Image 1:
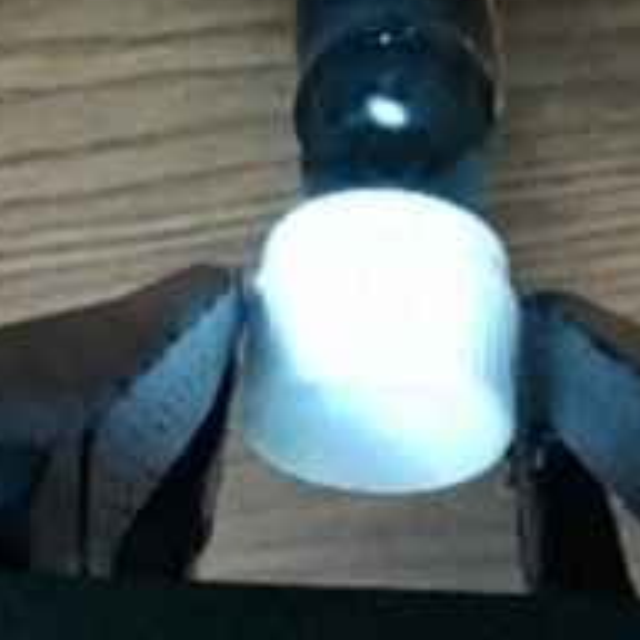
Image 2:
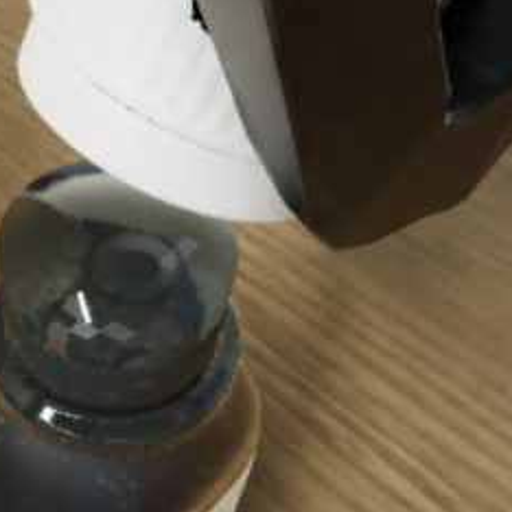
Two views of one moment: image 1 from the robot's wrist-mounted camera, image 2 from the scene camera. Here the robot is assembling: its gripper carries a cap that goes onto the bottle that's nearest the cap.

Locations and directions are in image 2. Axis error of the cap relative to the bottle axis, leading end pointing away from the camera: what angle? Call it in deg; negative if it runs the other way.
-14
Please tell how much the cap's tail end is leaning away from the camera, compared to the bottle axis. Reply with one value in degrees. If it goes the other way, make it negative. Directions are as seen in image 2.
14
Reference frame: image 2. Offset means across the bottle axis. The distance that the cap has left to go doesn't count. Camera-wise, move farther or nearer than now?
Nearer
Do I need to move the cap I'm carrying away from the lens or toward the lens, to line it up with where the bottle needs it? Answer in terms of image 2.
I need to move it toward the lens.
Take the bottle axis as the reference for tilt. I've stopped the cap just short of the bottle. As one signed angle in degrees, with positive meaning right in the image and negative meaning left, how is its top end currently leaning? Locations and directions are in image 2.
18°
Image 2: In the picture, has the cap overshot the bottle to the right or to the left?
It has overshot to the right.
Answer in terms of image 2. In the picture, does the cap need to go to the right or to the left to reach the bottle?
It needs to go to the left.
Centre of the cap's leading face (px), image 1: (386, 263)
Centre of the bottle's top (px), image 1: (392, 169)
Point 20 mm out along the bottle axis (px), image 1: (388, 256)
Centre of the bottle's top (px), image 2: (118, 242)
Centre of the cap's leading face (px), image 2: (173, 119)
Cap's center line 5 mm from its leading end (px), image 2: (197, 71)
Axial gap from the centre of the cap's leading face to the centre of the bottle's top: 14.0 mm
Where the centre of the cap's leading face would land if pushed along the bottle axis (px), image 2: (160, 224)
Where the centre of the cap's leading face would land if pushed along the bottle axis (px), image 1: (389, 202)
